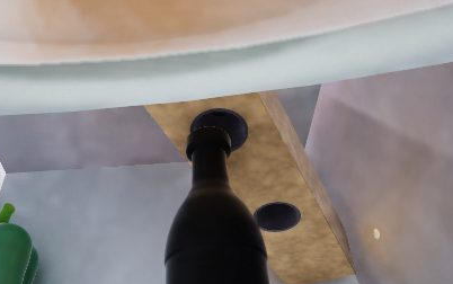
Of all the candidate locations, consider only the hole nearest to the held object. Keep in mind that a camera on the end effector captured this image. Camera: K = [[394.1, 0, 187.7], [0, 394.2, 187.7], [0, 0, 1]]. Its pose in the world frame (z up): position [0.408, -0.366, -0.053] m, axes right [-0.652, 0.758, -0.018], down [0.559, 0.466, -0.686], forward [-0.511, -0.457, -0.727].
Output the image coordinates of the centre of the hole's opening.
(218, 132)
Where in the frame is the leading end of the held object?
(207, 140)
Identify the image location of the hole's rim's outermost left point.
(193, 131)
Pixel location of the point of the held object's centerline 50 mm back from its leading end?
(215, 263)
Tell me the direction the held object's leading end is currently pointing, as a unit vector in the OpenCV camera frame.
[-0.02, -0.83, 0.56]
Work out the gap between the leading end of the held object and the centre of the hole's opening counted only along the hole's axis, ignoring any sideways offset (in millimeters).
5.3 mm
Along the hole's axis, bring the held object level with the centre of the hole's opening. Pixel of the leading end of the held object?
(208, 131)
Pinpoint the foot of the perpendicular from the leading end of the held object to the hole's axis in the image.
(218, 141)
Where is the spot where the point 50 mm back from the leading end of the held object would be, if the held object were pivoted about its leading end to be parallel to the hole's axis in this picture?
(201, 249)
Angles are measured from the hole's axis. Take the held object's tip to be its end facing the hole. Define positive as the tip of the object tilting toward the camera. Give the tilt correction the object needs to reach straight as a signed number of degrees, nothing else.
-9
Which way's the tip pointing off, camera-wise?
Toward the camera.
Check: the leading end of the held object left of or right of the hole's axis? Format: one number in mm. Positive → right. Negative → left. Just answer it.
-4.1
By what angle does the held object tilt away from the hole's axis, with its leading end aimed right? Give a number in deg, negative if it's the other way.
-5
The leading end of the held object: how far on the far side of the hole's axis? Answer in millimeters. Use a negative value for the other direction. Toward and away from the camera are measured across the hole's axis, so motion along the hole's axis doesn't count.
-0.4
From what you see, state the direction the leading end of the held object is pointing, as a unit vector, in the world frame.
[-0.74, -0.66, 0.16]
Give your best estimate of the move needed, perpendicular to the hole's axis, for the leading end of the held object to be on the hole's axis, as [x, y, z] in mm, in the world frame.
[-2.5, 3.3, -0.4]
